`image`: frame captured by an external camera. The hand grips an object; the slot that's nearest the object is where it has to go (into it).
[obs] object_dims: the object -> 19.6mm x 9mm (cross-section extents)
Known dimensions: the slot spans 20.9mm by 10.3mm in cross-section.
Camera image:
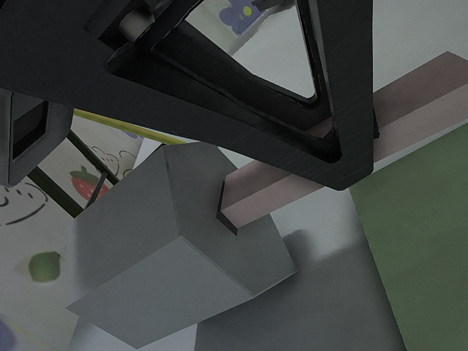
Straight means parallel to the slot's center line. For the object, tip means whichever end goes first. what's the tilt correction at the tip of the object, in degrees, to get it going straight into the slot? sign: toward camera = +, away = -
-3°
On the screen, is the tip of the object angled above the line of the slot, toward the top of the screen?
Yes
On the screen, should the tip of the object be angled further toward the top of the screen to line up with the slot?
No
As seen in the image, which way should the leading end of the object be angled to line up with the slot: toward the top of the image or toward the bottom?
bottom
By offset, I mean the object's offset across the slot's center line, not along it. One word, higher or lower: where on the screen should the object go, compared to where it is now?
lower
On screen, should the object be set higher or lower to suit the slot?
lower
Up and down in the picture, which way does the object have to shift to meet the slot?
Down
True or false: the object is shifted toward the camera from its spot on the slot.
True
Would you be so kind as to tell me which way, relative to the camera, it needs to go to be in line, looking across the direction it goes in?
Away from the camera
